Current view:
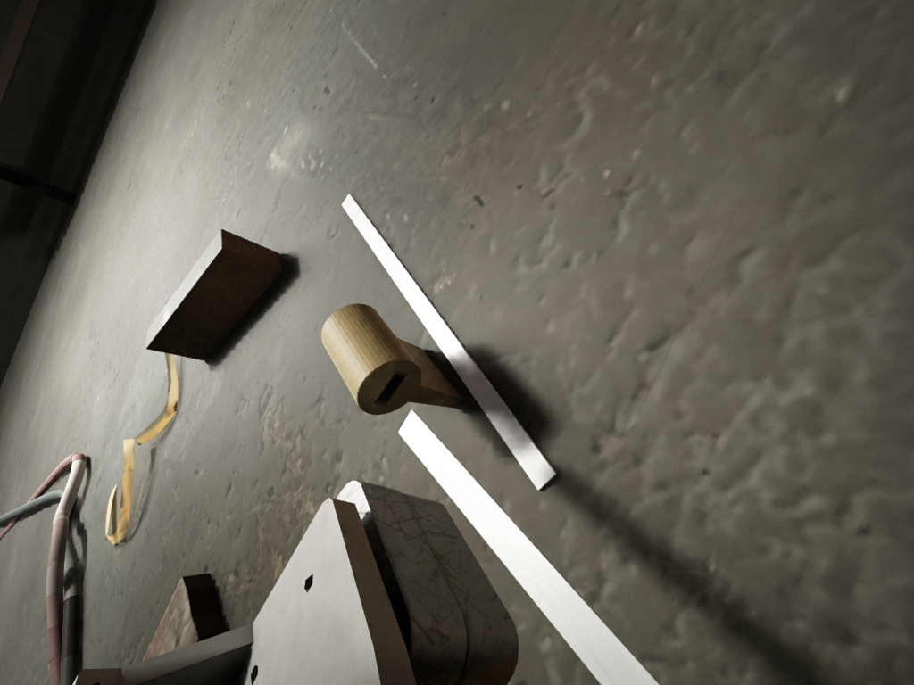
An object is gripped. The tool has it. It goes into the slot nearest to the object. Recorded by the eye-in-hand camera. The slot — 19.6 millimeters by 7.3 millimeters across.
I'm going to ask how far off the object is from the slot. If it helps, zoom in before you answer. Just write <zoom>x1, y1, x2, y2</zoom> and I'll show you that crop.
<zoom>310, 330, 460, 480</zoom>
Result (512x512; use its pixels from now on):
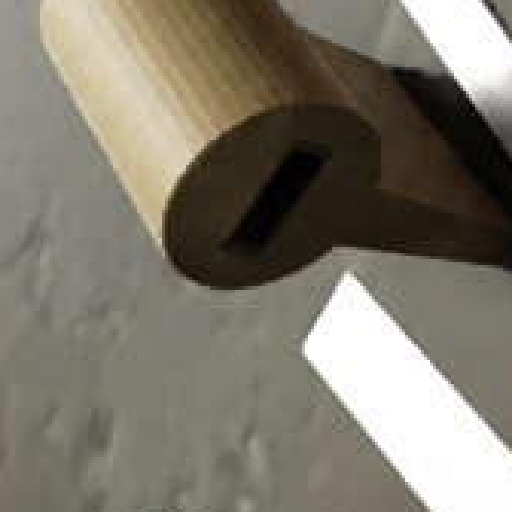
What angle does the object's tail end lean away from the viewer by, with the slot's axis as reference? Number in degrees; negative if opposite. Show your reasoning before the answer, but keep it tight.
If it were straight, the object would be seen about 54° from end-on
It's seen about 46° from end-on
Its tail end leans 54 - 46 = 8° toward the viewer, so its leading end points away from the viewer
Final answer: -8
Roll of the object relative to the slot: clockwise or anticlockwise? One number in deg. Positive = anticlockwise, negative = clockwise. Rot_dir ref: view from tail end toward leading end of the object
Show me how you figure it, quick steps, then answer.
Across its leading end, its midline runs from (306, 352) to (353, 274)
Matched to the slot, that would run from (307, 352) to (352, 273)
So it's rolled about 1° clockwise
Final answer: -1
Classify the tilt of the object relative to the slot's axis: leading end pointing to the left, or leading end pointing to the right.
Left
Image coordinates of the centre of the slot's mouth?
(277, 199)
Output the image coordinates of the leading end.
(329, 313)
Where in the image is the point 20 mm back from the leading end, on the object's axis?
(395, 389)
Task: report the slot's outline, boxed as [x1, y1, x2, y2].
[227, 149, 326, 248]
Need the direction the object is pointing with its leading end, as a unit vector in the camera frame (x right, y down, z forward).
[-0.55, -0.42, 0.73]
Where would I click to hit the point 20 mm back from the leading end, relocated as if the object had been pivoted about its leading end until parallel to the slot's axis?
(391, 408)
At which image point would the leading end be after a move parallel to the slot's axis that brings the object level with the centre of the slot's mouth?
(261, 209)
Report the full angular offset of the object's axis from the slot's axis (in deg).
10
